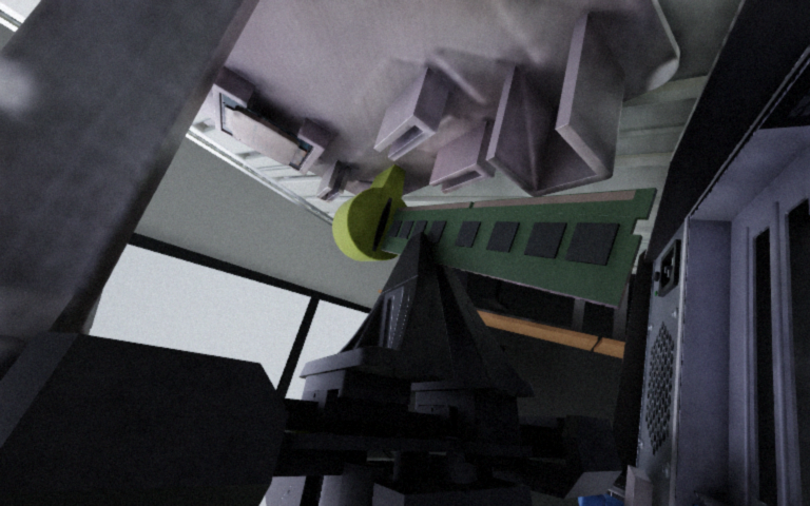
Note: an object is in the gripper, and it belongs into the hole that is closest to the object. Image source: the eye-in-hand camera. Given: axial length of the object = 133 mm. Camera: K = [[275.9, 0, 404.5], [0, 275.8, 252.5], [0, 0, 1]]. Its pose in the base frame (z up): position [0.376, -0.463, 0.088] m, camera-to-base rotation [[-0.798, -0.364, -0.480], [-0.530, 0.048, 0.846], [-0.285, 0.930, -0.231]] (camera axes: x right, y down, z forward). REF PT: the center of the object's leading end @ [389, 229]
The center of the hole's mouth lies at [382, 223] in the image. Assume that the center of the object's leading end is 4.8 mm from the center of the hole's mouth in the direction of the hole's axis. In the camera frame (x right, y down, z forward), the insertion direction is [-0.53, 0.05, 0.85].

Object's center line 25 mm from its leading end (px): [408, 230]
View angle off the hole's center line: 29 deg
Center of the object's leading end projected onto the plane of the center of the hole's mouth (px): [385, 229]
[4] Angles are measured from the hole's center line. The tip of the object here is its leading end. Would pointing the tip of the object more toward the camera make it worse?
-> No
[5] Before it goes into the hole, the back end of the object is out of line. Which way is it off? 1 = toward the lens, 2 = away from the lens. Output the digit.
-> 1
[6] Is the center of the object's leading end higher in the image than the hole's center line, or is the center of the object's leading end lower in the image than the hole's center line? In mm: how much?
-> Lower, 4.5 mm
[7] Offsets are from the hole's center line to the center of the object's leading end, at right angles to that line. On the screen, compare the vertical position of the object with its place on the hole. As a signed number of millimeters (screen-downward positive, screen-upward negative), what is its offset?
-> +4.5 mm
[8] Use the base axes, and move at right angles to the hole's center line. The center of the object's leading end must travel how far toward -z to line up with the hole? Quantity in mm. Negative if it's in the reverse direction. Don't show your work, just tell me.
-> 2.7
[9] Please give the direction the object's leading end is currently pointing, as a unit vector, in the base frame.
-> [0.00, 0.99, -0.17]
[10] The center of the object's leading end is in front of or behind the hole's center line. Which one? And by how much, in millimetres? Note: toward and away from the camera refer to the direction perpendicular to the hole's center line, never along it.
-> Behind, 1.4 mm
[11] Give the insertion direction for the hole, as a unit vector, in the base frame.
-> [0.00, 1.00, 0.00]
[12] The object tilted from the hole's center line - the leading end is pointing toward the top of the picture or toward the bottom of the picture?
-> Up
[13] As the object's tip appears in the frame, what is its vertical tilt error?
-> Tip tilted up
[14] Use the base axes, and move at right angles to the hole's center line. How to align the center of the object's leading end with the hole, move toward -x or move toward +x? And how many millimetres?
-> +x, 3.8 mm
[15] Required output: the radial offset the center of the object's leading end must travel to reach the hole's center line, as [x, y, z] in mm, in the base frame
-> [3.8, 0.0, -2.7]
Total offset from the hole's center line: 4.7 mm
